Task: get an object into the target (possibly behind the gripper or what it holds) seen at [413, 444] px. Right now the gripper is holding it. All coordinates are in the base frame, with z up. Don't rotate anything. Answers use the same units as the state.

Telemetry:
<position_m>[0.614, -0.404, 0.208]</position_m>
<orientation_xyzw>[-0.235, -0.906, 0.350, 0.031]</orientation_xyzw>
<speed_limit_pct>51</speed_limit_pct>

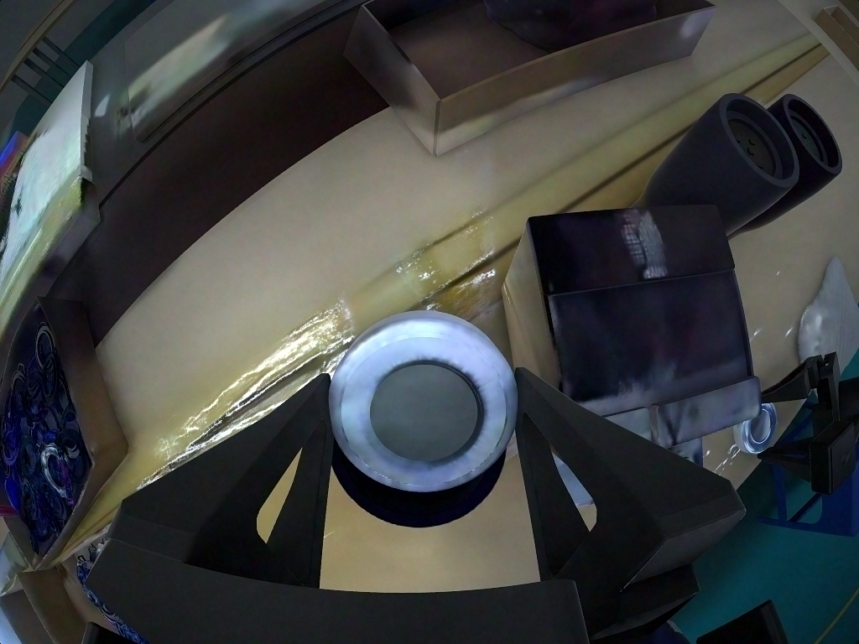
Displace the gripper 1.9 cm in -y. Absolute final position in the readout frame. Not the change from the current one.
[0.614, -0.423, 0.208]
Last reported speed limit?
51%
